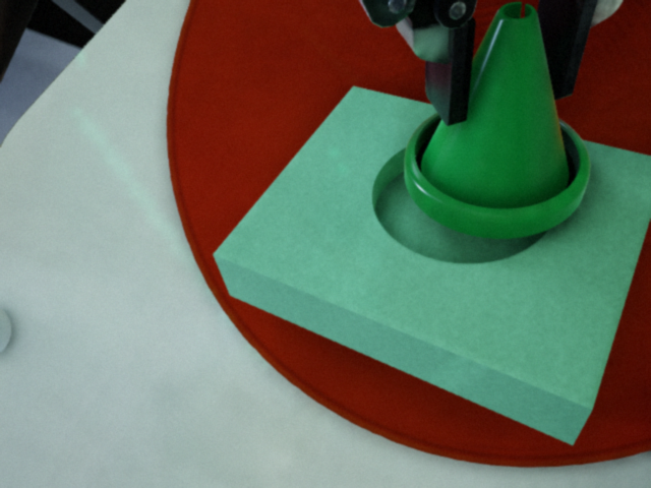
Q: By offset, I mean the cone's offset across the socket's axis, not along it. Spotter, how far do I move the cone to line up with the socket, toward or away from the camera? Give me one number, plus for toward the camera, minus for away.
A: +8.0 mm
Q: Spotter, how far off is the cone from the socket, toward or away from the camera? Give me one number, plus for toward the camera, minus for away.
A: -8.0 mm
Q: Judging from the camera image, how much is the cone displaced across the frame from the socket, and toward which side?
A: 10.8 mm toward the right
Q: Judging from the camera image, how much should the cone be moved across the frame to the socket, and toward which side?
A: 10.8 mm toward the left
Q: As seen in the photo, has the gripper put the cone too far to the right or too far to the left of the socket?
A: It has put it too far to the right.
